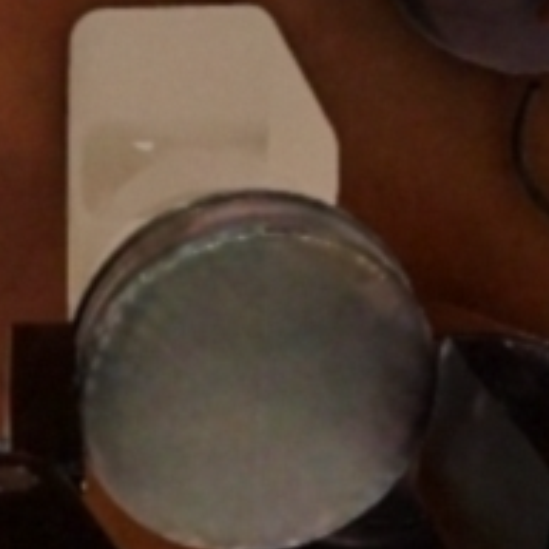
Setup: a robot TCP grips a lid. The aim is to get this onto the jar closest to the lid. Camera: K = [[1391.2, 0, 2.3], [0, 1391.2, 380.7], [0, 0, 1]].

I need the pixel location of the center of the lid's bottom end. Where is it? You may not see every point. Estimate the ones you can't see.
(240, 359)

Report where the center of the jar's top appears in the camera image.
(213, 310)

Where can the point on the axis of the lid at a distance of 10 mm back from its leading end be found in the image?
(255, 395)

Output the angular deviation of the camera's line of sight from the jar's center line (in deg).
27°

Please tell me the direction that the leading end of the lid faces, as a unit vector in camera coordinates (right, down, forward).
[-0.01, -0.43, 0.90]

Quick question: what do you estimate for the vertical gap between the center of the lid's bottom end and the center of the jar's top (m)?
0.0317 m

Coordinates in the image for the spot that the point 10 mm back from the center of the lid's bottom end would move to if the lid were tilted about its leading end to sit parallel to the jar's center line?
(250, 400)

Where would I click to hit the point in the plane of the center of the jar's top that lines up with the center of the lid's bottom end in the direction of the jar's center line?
(215, 256)

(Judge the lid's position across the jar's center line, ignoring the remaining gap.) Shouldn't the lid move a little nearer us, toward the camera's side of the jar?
No

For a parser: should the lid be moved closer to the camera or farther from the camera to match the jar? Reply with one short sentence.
It should be moved farther from the camera.

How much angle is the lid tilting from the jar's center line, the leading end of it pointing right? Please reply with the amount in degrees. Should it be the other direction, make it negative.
-4

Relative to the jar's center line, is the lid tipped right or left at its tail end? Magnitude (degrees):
Right, 4°

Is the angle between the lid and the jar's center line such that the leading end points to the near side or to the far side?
Far side

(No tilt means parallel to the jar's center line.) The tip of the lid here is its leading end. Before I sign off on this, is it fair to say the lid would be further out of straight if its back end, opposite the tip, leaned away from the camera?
No

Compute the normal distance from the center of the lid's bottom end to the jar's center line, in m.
0.0087 m
